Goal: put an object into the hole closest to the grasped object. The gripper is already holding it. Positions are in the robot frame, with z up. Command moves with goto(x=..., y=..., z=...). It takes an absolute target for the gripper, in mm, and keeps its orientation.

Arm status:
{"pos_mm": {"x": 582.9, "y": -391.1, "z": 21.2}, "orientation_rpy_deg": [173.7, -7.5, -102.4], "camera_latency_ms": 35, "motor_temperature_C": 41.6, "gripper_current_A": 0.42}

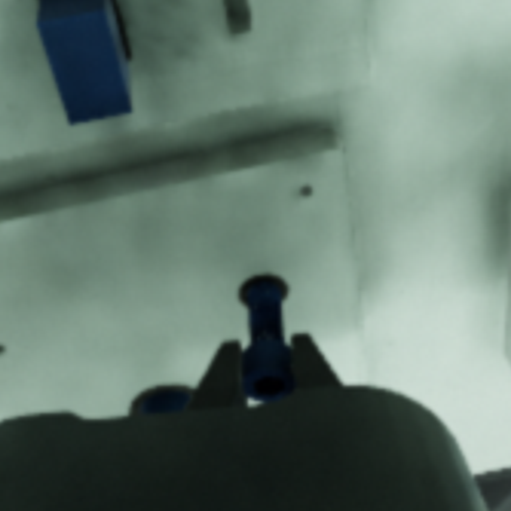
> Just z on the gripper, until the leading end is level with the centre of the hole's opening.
goto(x=582.9, y=-391.1, z=16.7)
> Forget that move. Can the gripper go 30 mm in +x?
goto(x=612.9, y=-391.1, z=21.2)
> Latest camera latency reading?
35 ms
